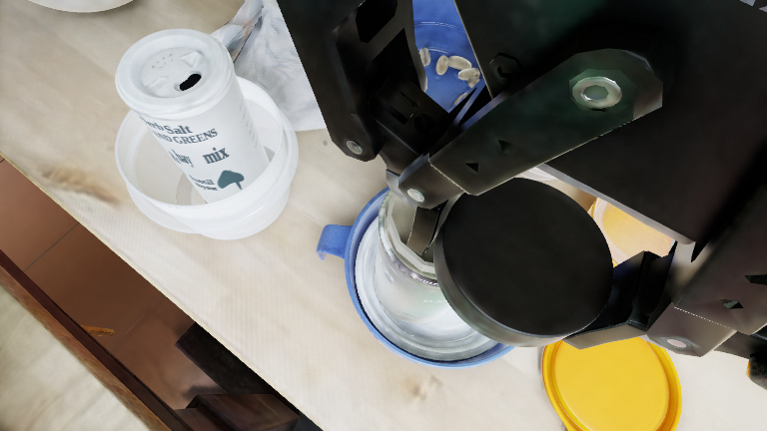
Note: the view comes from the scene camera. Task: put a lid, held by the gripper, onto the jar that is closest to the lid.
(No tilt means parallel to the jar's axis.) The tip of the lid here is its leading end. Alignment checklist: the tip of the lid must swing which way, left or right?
right

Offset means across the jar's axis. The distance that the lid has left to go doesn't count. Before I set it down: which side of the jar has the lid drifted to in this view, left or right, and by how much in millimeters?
Right, 16.2 millimeters

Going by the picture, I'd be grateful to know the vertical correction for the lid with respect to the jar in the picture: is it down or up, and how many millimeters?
Up, 23.0 mm

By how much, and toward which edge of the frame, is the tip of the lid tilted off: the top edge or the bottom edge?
4.9° toward the bottom edge
